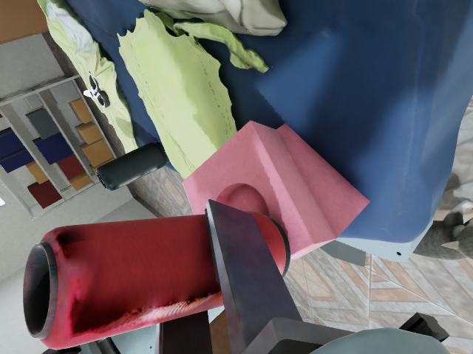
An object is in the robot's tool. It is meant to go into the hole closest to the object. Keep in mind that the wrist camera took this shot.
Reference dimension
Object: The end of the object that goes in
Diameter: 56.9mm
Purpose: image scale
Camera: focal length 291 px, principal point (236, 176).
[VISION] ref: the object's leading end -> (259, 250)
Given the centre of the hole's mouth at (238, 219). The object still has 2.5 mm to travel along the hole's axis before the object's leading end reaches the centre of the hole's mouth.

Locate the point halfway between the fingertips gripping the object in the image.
(204, 249)
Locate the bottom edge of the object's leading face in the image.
(264, 287)
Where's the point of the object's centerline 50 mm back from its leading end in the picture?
(209, 258)
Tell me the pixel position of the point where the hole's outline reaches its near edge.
(269, 214)
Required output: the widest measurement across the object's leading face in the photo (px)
73 px
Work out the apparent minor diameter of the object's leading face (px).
57 px
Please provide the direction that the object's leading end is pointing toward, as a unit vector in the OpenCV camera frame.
[0.66, 0.09, 0.75]
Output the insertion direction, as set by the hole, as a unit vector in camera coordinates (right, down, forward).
[0.63, 0.07, 0.77]
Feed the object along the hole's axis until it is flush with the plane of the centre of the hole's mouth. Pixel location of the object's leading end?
(261, 249)
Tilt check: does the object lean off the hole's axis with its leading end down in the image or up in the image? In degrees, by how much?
down, 1°
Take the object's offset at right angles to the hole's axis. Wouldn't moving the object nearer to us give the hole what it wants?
No
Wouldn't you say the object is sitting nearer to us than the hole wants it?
Yes
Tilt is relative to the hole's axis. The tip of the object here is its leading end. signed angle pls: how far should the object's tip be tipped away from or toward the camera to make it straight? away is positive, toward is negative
+2°
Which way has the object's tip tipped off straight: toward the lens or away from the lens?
Toward the lens, by 2°.
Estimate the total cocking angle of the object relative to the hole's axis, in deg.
2°
